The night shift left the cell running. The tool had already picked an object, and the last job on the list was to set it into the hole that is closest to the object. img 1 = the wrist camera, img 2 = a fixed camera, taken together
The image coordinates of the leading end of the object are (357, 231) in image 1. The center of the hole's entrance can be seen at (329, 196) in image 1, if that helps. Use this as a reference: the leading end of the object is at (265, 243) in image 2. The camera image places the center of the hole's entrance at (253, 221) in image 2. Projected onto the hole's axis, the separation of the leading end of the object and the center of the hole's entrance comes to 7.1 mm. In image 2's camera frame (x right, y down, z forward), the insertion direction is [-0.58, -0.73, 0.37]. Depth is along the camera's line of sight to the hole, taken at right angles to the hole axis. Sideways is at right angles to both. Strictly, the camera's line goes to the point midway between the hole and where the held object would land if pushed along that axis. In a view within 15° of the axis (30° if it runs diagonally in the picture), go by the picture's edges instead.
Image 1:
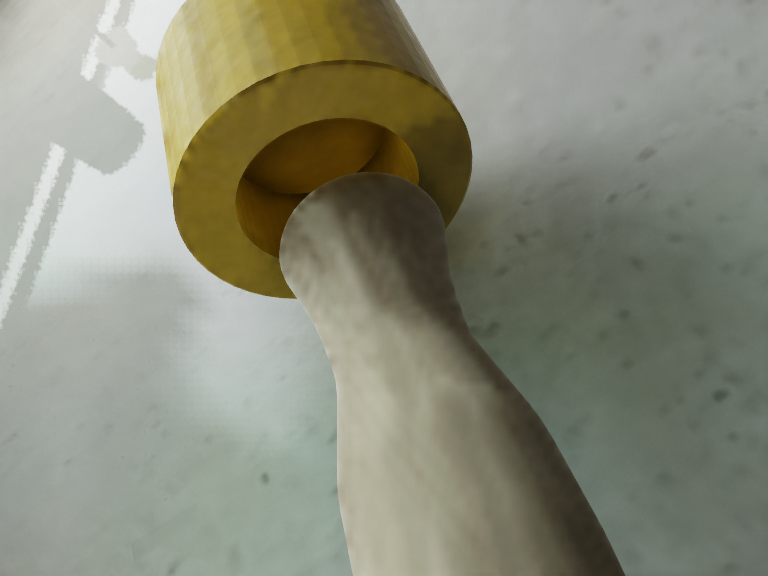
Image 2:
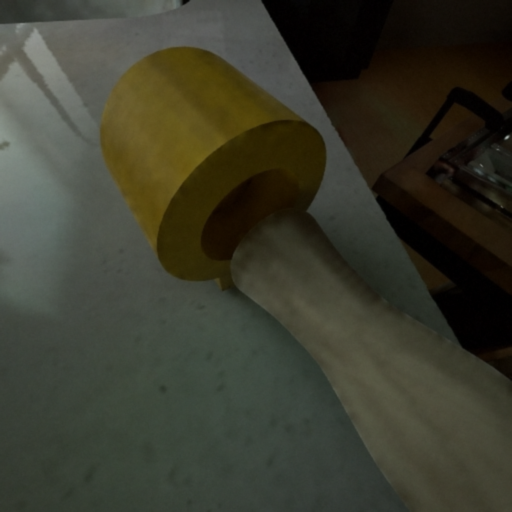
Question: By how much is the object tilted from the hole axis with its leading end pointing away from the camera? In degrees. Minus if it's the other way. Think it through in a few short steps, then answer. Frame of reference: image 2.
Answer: If it were straight, the object would be seen about 67° from end-on
It's seen about 64° from end-on
Its rear end leans 67 - 64 = 3° nearer to the camera, so its leading end points further from the camera
Final answer: 3
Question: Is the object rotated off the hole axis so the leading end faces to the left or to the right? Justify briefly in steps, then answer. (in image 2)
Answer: Leading end at (265, 243)
50 mm back along its center line: (373, 354)
If it were straight, that would be at (363, 359)
The difference has a component of 10.5 px to the right
At about 3.38 px/mm, that's 10.5 / 3.38 = 3.1 mm
Its rear end leans asin(3.1 / 50) = 4° that way, so its leading end points to the left
Final answer: left
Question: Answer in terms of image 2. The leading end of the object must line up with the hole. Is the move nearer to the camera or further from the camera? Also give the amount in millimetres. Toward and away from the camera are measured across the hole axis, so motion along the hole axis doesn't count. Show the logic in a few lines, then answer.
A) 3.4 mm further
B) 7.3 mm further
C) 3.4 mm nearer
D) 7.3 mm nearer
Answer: Image 2: leading end at (265, 243), hole at (253, 221)
Image 1: leading end at (357, 231), hole at (329, 196)
Let g be the gap along the axis, d the offset away from image 2's camera, and s the offset to the right in image 2
s ≈ -2.0 mm
In image 2 it looks 9.7 mm out along the axis: 0.87 g + 0.49 d + 0.01 s = 9.7
In image 1 it looks 3.6 mm across the axis (right is positive): 0.69 d + 0.72 s = 3.6
Solving: g = 7.1 mm, d = 7.3 mm
Final answer: D
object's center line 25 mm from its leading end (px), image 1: (384, 304)
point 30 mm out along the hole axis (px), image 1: (361, 290)
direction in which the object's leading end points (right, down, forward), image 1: [-0.25, -0.66, 0.71]
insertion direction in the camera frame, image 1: [-0.26, -0.72, 0.64]
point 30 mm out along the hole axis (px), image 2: (307, 284)
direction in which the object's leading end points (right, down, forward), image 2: [-0.60, -0.67, 0.43]
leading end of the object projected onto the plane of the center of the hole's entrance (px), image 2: (255, 231)
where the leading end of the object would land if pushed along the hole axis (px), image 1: (350, 211)
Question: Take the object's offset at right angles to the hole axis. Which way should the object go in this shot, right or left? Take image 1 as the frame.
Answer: It should go left.
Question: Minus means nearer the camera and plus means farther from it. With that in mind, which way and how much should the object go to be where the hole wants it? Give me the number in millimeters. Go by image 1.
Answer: -6.6 mm
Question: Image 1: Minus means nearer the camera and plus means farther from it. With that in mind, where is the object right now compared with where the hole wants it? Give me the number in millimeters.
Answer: +6.6 mm
